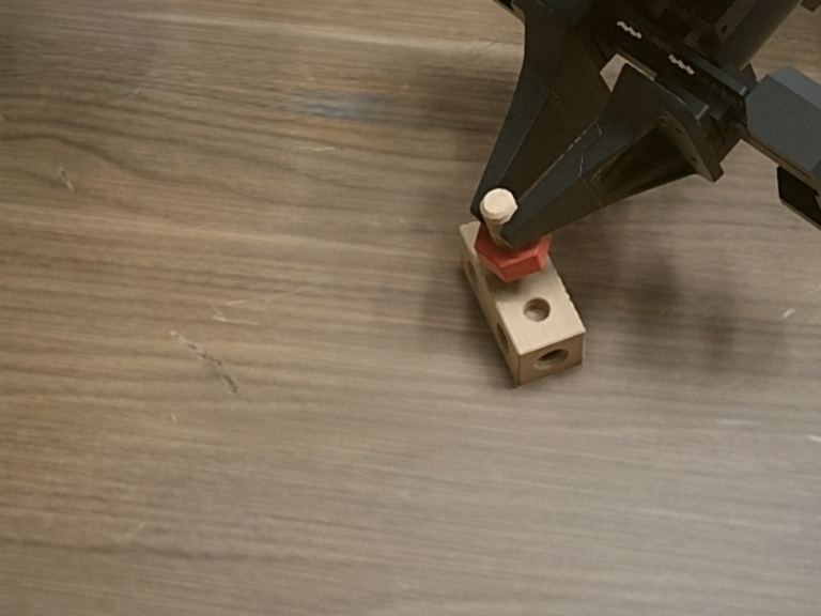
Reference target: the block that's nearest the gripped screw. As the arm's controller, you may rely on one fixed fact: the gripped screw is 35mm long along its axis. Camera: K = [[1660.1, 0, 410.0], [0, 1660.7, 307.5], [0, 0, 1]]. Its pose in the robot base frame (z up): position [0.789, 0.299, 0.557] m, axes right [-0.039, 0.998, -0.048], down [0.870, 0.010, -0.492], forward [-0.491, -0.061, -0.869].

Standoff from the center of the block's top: 12.8 mm
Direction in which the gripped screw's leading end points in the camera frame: [0.25, 0.45, 0.86]

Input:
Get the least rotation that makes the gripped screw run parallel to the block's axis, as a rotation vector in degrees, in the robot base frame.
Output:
[-12, -2, 0]

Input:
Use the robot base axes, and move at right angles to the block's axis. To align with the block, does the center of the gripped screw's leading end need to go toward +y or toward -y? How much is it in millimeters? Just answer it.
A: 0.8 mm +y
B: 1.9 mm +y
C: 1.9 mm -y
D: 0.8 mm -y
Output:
B
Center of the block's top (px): (520, 277)

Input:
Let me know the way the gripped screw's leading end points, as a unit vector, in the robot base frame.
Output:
[-0.04, 0.21, -0.98]

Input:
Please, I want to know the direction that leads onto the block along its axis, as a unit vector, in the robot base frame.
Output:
[0.00, 0.00, -1.00]

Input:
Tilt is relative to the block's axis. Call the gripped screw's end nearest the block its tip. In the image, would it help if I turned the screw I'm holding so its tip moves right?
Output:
No

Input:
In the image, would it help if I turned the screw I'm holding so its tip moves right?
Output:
No
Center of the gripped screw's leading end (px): (516, 250)

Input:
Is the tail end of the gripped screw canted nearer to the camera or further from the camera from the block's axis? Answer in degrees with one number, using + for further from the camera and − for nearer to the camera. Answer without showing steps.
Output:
-2.3
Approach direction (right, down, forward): [0.05, 0.49, 0.87]

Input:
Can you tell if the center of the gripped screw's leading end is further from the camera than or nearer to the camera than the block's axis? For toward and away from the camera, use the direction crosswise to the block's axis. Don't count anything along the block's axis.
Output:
Further

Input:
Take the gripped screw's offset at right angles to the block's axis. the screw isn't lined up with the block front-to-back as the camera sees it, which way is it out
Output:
back, away from the camera
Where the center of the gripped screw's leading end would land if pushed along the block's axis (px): (515, 268)
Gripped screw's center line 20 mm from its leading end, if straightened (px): (516, 220)
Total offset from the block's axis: 4.3 mm
